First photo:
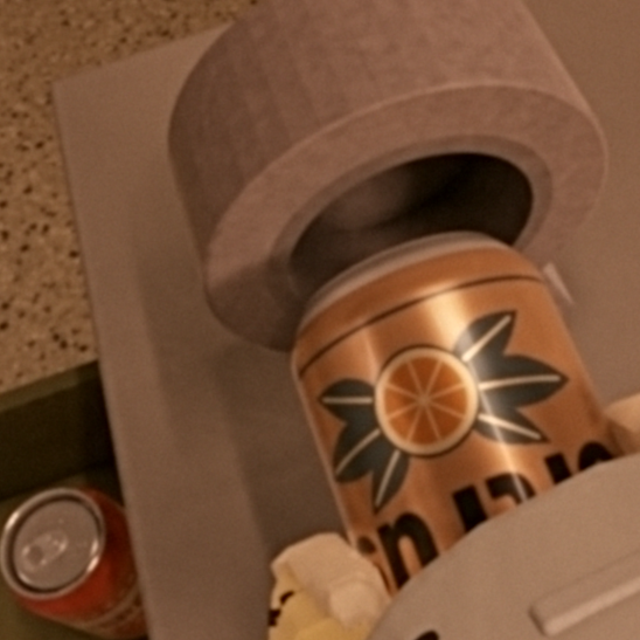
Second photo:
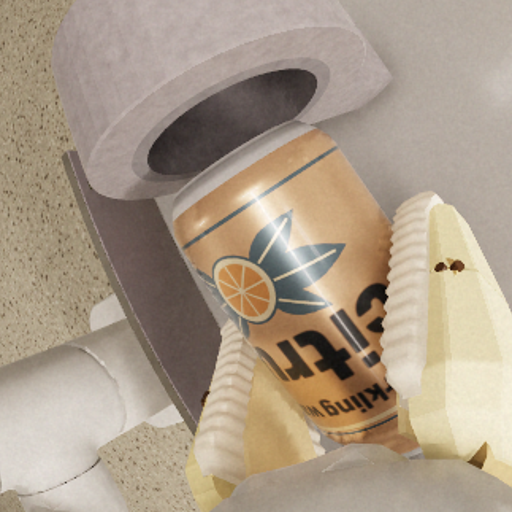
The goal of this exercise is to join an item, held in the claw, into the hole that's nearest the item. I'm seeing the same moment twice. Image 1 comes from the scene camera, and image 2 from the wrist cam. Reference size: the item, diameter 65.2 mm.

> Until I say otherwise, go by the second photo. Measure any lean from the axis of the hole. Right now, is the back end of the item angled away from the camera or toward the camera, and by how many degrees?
Away from the camera, 9 degrees

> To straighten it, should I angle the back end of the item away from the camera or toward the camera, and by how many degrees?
Toward the camera, 9 degrees

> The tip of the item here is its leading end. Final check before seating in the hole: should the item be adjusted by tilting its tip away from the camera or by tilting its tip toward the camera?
It should be adjusted by tilting its tip 9° away from the camera.

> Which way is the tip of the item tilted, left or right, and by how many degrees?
Left, 5 degrees

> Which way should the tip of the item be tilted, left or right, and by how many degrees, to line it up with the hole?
Right, 5 degrees

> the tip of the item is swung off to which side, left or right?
left

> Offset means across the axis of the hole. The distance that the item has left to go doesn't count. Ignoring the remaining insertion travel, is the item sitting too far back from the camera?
Yes.

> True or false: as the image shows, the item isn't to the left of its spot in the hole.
False

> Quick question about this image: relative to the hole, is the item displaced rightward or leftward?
It's displaced leftward.

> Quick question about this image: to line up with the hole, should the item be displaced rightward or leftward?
It should be displaced rightward.
